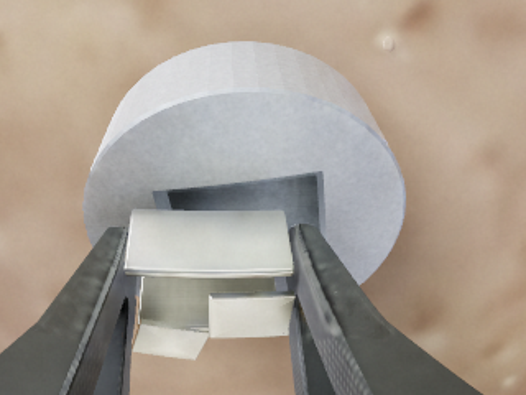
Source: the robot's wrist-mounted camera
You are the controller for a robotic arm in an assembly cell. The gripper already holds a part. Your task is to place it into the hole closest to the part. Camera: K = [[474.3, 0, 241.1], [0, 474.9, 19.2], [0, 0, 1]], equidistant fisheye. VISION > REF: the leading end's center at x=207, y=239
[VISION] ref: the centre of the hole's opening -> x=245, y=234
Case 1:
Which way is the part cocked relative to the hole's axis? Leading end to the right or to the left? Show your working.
Leading end at x=207, y=239
20 mm back along its center line: x=208, y=314
If it were straight, that would be at x=205, y=307
The difference has a component of 3.3 px to the right
At about 5.03 px/mm, that's 3.3 / 5.03 = 0.7 mm
Its back end leans asin(0.7 / 20) = 2° that way, so its leading end points to the left
=> left
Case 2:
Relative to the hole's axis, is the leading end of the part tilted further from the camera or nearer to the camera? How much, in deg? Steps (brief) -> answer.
If it were straight, the part would be seen about 45° from end-on
It's seen about 53° from end-on
Its back end leans 53 - 45 = 8° further from the camera, so its leading end points nearer to the camera
=> nearer, 8 deg
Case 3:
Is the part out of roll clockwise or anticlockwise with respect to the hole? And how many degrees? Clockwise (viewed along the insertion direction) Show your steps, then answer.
Across its leading end, its midline runs from x=138, y=237 to x=277, y=238
Matched to the hole, that would run from x=140, y=244 to x=277, y=231
So it's rolled about 10° clockwise
=> clockwise, 10 deg
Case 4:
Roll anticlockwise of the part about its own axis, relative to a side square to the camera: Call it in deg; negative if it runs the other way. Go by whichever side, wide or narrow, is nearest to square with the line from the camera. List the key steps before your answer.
Across its leading end, its midline runs from x=138, y=237 to x=277, y=238
Square to the camera, that would run from x=138, y=237 to x=277, y=238
So it's rolled about 0°
=> 0
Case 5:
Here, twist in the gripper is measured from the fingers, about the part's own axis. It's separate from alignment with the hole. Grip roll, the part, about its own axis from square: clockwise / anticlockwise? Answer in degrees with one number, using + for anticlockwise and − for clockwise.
0
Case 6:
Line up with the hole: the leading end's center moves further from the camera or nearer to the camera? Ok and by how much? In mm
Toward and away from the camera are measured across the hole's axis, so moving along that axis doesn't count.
further, 0.5 mm
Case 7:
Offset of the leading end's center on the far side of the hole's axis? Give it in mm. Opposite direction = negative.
-0.5
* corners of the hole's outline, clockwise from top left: x=151, y=191, x=323, y=170, x=327, y=266, x=181, y=283
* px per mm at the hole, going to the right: 4.3
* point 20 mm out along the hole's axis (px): x=249, y=299
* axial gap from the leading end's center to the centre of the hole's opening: 2.3 mm
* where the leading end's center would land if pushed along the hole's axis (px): x=208, y=232
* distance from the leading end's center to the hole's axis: 8.8 mm
